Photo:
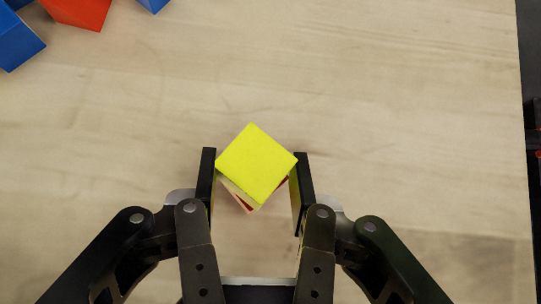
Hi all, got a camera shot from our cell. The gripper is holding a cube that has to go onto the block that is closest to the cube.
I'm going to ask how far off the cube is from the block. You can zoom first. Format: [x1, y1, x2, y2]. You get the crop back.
[170, 130, 310, 270]
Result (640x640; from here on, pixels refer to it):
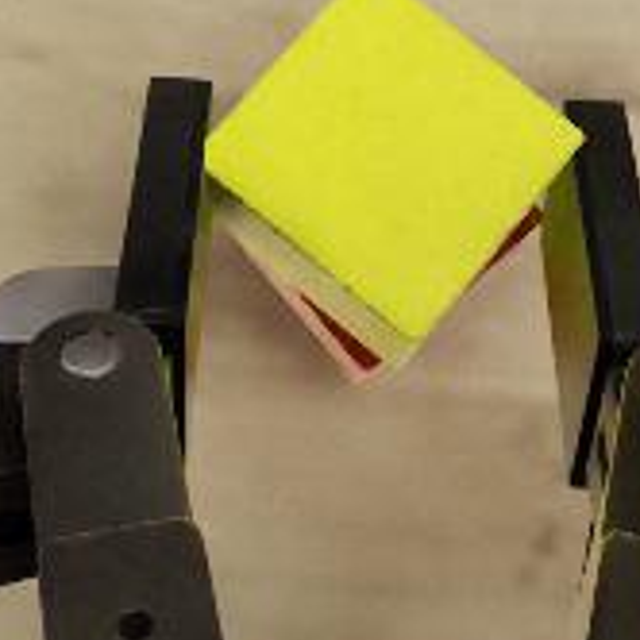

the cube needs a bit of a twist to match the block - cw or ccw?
cw

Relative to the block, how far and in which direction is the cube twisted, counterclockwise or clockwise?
It's twisted 10° counterclockwise.

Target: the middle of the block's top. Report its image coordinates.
[378, 200]

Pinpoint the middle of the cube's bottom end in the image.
[376, 200]

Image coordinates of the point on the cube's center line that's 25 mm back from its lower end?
[388, 154]

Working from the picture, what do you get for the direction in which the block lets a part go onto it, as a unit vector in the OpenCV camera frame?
[-0.10, 0.21, 0.97]

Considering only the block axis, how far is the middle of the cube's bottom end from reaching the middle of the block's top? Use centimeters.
Can't tell exactly when looking along the axis: about 0.00 to 1.50 cm. A look from the side would settle it.

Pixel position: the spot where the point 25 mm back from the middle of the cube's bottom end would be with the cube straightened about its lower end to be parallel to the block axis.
[387, 164]

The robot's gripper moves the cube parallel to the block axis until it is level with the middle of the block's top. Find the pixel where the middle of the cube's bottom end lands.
[375, 202]

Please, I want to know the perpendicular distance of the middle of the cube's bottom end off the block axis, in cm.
0.04 cm
